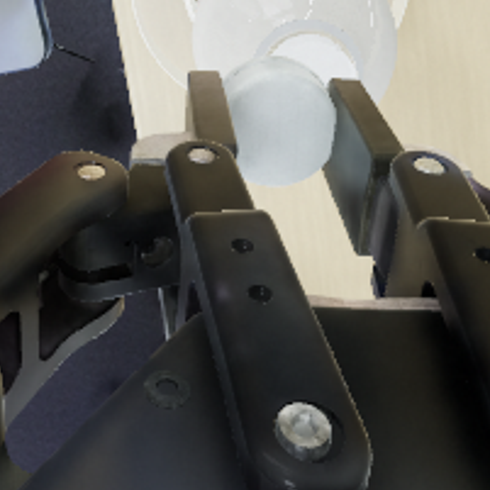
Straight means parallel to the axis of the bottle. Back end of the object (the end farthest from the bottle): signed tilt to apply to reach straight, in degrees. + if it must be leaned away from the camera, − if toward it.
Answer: -6°
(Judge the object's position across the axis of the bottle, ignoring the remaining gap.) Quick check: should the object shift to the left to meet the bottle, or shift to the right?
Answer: It should shift to the right.
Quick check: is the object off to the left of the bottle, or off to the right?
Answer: It's off to the left.
